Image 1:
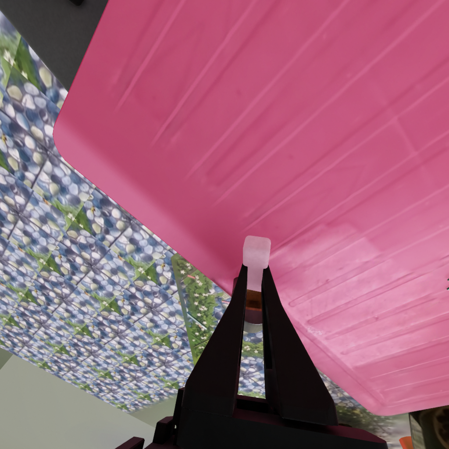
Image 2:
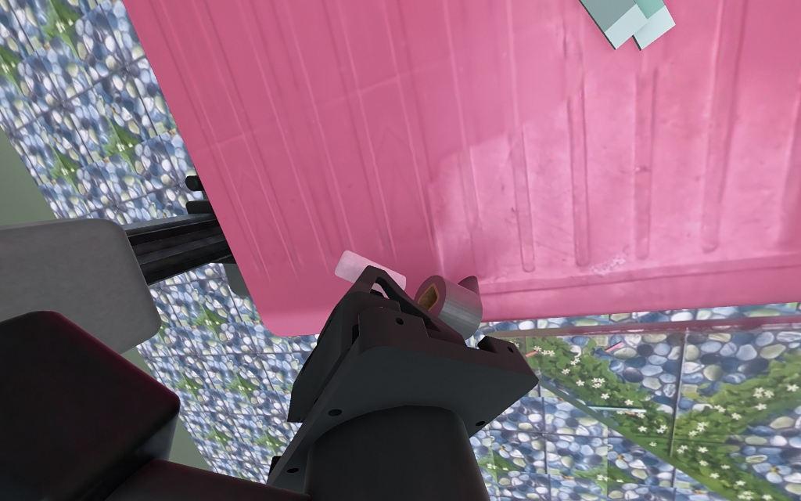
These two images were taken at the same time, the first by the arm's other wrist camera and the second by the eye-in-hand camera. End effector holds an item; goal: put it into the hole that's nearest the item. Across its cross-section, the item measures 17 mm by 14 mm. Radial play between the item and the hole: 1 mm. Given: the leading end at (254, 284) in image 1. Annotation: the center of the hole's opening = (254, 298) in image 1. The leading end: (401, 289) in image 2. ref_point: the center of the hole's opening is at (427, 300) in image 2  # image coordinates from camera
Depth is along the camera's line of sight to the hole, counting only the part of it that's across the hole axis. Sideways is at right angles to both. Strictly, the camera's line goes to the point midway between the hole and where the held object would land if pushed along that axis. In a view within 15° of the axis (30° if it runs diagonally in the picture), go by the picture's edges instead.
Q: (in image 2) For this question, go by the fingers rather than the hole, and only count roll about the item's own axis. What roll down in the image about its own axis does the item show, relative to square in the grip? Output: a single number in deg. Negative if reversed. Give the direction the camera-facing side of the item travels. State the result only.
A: 7
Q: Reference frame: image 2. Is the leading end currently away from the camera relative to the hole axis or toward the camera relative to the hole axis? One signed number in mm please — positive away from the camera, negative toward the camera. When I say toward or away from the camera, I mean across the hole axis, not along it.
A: 5.5
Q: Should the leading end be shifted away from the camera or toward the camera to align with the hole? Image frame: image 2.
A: Toward
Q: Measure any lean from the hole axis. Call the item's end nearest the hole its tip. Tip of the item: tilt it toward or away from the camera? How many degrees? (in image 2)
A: Away, 9°
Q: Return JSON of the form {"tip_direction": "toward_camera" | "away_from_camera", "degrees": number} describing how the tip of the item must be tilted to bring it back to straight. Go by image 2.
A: {"tip_direction": "away_from_camera", "degrees": 9}
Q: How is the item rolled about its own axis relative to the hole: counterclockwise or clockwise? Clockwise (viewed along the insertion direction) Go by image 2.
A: Clockwise
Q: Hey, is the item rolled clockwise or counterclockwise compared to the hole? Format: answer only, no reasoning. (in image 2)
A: Clockwise
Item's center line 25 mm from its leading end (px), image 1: (255, 265)
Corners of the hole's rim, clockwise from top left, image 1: (244, 288), (265, 291), (265, 309), (243, 306)
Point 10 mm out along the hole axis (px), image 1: (256, 294)
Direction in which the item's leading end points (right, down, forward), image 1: [0.06, 0.74, 0.67]
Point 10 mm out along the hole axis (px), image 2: (417, 295)
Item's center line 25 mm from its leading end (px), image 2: (371, 275)
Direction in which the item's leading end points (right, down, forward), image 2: [0.88, 0.43, 0.22]
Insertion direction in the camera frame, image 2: [0.83, 0.42, 0.38]
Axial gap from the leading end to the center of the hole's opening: 21.4 mm
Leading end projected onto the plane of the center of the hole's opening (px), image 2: (424, 298)
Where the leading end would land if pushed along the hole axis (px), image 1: (251, 293)
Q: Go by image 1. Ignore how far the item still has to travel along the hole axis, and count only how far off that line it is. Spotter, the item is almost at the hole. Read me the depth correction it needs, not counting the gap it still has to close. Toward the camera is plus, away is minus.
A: +3.3 mm
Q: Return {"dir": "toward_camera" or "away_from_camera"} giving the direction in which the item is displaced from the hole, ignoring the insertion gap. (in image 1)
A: {"dir": "away_from_camera"}
